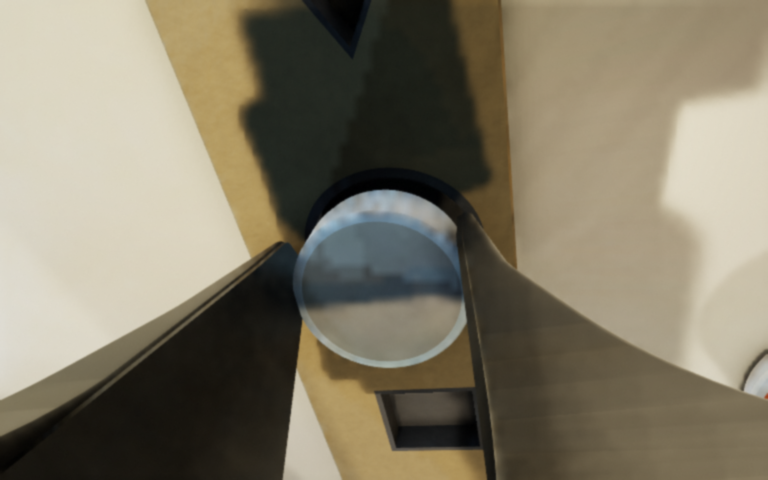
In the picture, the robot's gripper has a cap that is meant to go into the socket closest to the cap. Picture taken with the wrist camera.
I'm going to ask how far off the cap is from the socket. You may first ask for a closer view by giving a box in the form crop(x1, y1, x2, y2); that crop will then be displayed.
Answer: crop(200, 120, 530, 450)
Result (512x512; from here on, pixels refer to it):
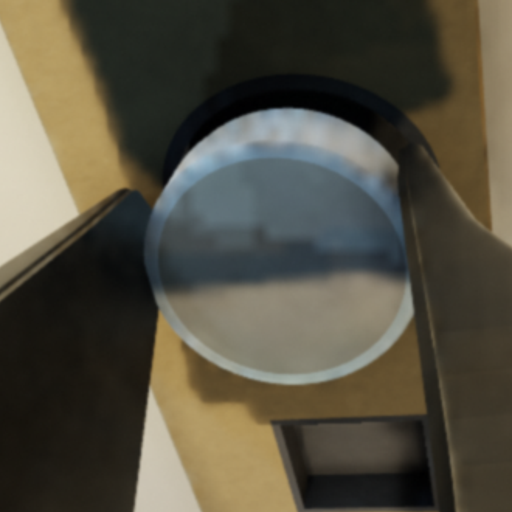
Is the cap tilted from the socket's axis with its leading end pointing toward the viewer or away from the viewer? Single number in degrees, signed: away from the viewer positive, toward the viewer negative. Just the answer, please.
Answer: 11
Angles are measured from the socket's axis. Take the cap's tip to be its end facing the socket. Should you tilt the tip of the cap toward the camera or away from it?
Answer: toward
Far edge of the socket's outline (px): (286, 289)
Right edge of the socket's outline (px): (424, 217)
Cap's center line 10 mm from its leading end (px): (284, 257)
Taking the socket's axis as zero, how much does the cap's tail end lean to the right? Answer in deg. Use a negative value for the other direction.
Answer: -3
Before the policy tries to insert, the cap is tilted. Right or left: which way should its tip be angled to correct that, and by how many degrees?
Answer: Left, 3 degrees
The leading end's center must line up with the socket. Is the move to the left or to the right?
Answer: Right
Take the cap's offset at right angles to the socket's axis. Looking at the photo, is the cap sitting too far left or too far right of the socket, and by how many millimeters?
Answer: Too far left, 0.7 mm
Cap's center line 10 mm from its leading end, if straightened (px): (285, 268)
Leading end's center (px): (292, 225)
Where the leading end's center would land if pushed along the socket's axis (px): (298, 185)
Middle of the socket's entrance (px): (300, 198)
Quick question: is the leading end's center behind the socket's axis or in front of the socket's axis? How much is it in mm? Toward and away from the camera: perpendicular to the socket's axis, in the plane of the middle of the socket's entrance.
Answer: In front, 2.7 mm
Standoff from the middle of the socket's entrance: 10.5 mm
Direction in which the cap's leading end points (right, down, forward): [0.13, -0.42, 0.90]
